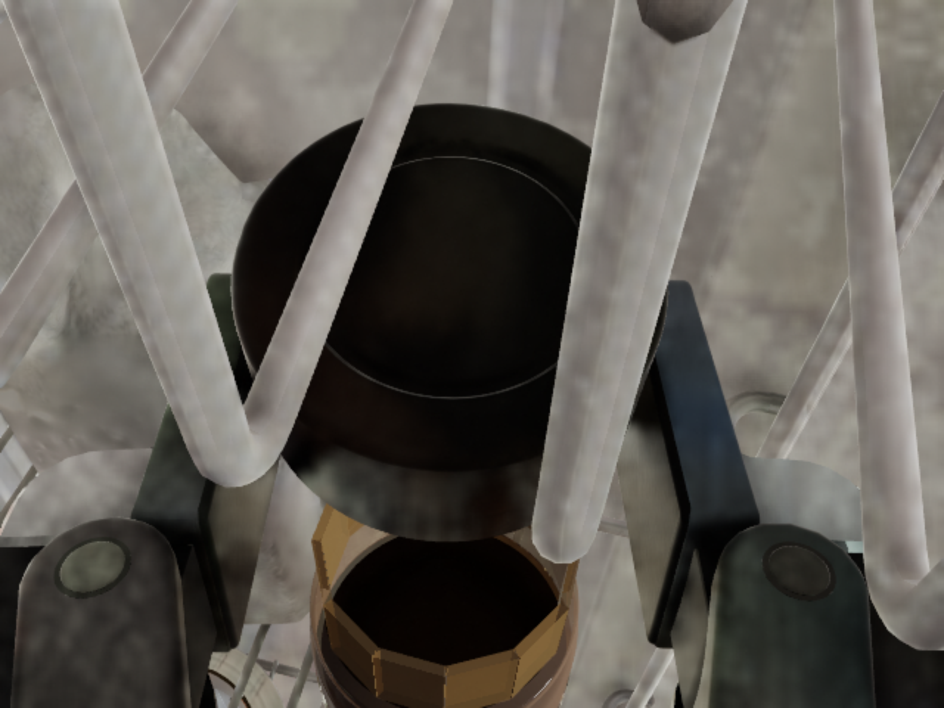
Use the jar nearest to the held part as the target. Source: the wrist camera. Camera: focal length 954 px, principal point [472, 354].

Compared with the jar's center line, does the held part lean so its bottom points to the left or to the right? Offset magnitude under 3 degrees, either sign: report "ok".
ok
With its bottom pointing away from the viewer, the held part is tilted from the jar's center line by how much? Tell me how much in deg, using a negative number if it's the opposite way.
8
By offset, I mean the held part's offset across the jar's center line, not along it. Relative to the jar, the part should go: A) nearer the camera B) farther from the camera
A
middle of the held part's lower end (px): [449, 358]
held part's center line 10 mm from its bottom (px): [451, 311]
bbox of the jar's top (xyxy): [313, 431, 581, 673]
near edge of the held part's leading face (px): [443, 543]
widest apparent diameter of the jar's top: 267 px
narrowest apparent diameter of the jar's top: 241 px
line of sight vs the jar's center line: 27 degrees
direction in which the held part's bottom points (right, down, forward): [-0.04, 0.51, 0.86]
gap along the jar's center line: 36.6 mm
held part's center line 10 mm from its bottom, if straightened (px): [451, 301]
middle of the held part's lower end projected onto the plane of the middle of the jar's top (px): [445, 513]
